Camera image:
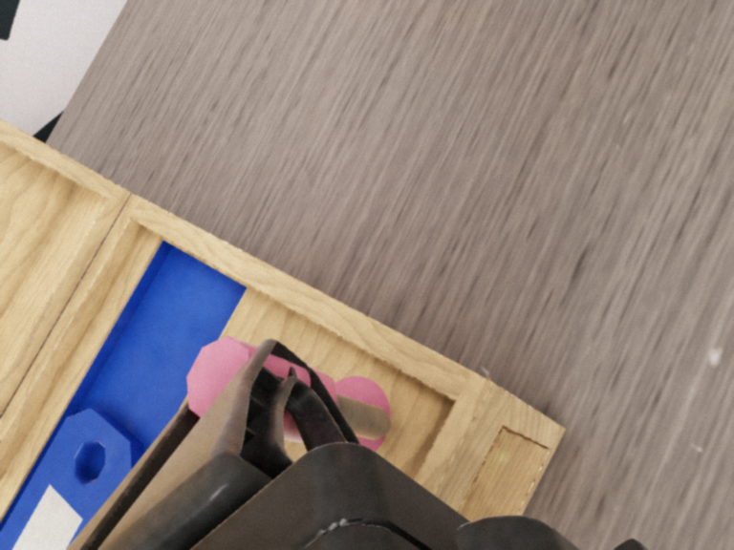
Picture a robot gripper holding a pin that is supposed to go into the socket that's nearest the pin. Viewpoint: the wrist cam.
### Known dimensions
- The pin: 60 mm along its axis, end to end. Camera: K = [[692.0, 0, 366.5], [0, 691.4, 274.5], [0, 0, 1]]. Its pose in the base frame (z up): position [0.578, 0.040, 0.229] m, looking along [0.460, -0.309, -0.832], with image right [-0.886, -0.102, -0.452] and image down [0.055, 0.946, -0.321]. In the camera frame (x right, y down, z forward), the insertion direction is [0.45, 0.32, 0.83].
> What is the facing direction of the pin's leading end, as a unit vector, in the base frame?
[-0.07, 0.00, -1.00]
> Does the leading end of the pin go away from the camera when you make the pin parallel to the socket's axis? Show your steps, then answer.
If it were straight, the pin would be seen about 27° from end-on
It's seen about 31° from end-on
Its tail end leans 31 - 27 = 4° away from the camera, so its leading end points towards the camera
Final answer: yes
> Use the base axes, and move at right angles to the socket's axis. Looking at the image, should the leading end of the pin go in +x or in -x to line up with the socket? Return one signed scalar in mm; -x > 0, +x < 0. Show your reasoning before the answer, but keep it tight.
Move down in the image ≈ 0.7 mm, along [0.22, 0.97, 0.00]
Move away from the camera ≈ 9.8 mm, along [0.97, -0.22, 0.00]
x: 0.7 × 0.22 + 9.8 × 0.97 = 9.7 mm
Final answer: -9.7
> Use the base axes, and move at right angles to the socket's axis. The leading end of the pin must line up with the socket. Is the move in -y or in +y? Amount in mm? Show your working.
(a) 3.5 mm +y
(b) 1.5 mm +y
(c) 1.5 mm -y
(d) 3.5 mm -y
Move down in the image ≈ 0.7 mm, along [0.22, 0.97, 0.00]
Move away from the camera ≈ 9.8 mm, along [0.97, -0.22, 0.00]
y: 0.7 × 0.97 + 9.8 × -0.22 = -1.5 mm
Final answer: c
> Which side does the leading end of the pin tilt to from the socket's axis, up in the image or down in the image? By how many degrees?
up, 1 deg
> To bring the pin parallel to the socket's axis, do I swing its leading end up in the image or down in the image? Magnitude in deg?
down, 1 deg
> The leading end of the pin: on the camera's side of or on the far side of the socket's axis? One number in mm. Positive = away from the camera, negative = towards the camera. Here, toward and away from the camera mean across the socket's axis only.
-9.8
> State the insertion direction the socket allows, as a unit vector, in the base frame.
[0.00, 0.00, -1.00]
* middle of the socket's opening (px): (351, 418)
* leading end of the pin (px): (382, 425)
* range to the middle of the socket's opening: 18.2 cm
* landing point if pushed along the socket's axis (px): (385, 426)
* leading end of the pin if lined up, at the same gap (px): (349, 417)
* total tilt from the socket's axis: 4 deg
